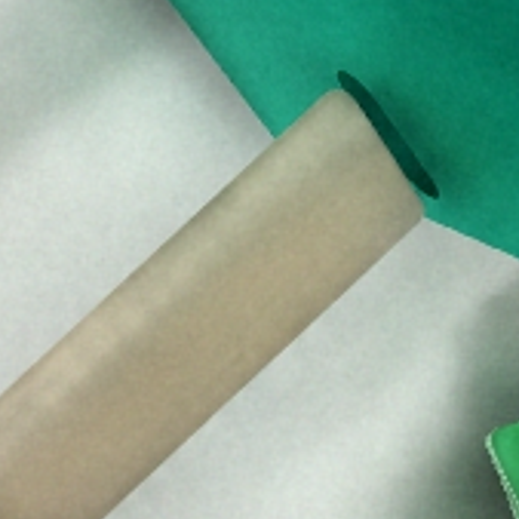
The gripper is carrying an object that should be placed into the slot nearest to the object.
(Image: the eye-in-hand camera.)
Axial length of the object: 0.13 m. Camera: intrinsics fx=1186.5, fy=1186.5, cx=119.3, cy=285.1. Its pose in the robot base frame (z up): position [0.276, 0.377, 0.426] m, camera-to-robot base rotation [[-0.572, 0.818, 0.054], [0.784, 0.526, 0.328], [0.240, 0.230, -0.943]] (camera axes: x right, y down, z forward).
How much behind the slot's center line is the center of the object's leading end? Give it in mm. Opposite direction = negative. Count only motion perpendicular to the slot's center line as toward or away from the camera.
-3.8

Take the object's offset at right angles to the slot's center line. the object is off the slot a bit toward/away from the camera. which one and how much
toward, 3.8 mm

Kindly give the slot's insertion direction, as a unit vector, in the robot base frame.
[-0.97, 0.23, 0.00]

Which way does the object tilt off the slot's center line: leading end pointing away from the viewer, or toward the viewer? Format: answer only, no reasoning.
Away

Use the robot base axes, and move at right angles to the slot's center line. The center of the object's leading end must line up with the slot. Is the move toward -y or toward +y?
+y

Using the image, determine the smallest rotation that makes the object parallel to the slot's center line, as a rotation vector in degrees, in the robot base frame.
[1, 5, 1]

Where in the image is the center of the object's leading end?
[383, 149]

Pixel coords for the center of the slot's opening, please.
[388, 136]

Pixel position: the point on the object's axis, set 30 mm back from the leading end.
[115, 403]

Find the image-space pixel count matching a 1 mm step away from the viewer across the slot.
3.2

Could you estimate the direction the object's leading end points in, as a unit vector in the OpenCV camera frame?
[0.73, -0.68, 0.12]

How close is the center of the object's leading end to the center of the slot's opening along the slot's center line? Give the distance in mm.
2.1 mm

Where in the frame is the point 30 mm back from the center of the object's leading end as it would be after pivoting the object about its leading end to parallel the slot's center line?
[111, 399]

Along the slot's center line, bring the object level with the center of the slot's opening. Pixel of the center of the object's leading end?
[402, 132]

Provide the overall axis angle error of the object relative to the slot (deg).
6°
